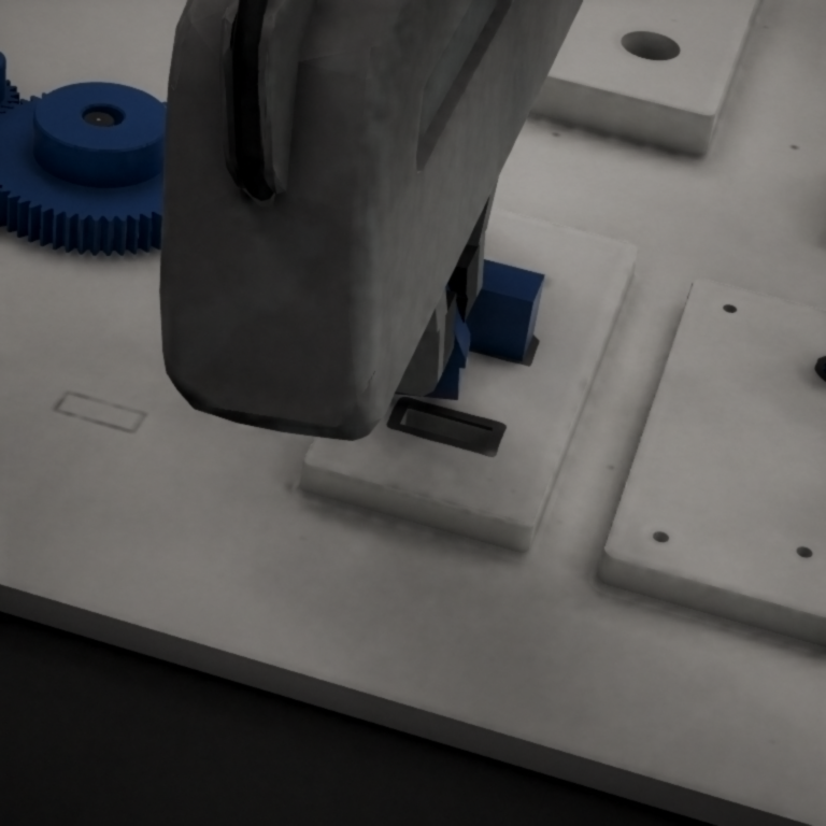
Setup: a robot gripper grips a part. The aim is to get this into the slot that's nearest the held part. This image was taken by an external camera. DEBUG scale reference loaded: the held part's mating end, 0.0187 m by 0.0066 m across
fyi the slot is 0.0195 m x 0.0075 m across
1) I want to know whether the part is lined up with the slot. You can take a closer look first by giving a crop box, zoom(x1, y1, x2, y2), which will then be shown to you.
zoom(260, 220, 550, 510)
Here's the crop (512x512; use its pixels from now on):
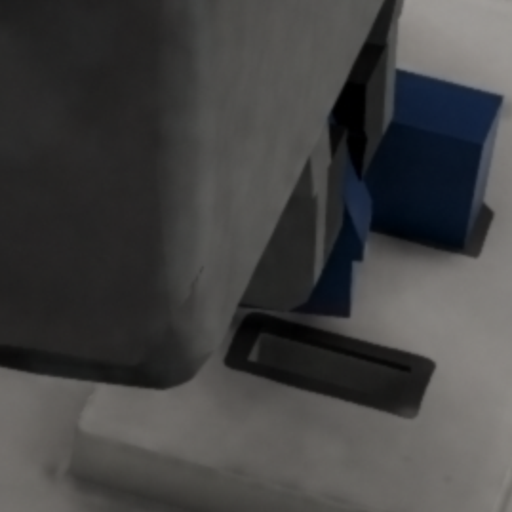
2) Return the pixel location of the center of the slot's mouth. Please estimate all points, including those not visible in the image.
[329, 363]
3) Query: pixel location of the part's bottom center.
[277, 294]
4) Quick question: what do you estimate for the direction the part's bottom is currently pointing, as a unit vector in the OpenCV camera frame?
[-0.03, 0.79, 0.61]
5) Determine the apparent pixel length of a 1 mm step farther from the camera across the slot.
5.0
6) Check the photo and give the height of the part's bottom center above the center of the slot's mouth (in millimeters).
4.1 mm
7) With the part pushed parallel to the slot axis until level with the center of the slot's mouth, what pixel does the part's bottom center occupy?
[273, 321]
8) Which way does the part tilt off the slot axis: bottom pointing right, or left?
Right
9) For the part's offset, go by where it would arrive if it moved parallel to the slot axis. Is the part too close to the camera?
No.
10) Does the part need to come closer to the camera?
Yes.
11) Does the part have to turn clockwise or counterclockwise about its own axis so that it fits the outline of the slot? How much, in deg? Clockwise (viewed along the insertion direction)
Clockwise, 9°
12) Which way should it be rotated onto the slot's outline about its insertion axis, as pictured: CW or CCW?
CW
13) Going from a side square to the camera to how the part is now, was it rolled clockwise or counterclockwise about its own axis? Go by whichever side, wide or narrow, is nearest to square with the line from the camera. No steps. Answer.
Clockwise
